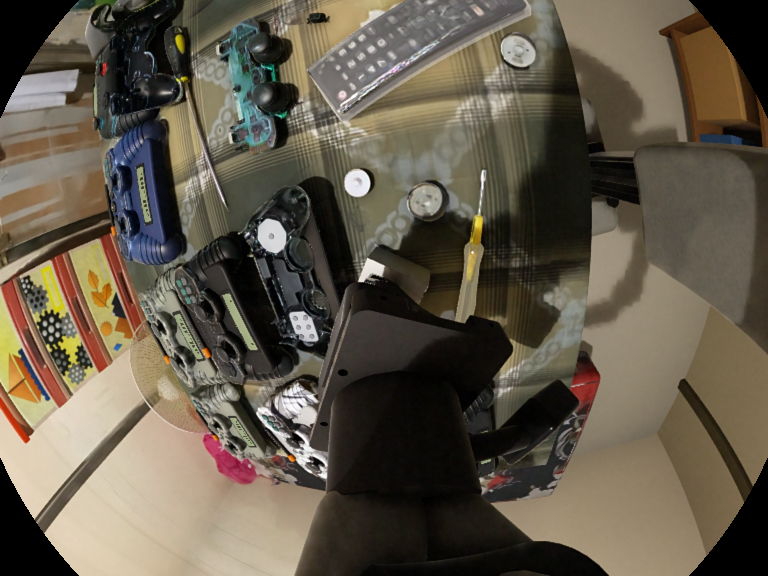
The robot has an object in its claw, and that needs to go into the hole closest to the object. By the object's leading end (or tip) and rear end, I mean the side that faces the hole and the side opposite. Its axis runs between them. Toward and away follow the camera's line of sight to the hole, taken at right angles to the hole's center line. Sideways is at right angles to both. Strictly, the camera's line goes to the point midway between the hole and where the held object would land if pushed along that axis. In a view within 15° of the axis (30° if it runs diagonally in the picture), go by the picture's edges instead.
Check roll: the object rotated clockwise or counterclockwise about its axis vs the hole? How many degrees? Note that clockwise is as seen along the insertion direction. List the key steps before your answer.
Across its leading end, its midline runs from (364, 283) to (389, 288)
Matched to the hole, that would run from (365, 280) to (388, 291)
So it's rolled about 14° counterclockwise
Final answer: 14° counterclockwise

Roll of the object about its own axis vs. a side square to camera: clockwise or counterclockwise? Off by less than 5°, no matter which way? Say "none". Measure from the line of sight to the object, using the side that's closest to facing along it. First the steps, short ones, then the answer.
Across its leading end, its midline runs from (364, 283) to (389, 288)
Square to the camera, that would run from (365, 279) to (388, 292)
So it's rolled about 19° counterclockwise
Final answer: counterclockwise

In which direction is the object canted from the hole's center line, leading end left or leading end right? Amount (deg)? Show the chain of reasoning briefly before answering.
Leading end at (377, 286)
10 mm back along its center line: (373, 291)
If it were straight, that would be at (373, 291)
The difference has a component of 0.0 px left
At about 1.44 px/mm, that's 0.0 / 1.44 = 0.0 mm
Its rear end leans asin(0.0 / 10) = 0° that way
Final answer: 0°

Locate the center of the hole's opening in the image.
(381, 287)

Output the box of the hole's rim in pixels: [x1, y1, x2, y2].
[364, 272, 399, 301]

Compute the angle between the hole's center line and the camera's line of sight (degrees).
26

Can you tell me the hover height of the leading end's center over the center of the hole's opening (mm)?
0.4

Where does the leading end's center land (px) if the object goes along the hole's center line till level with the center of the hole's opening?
(377, 285)
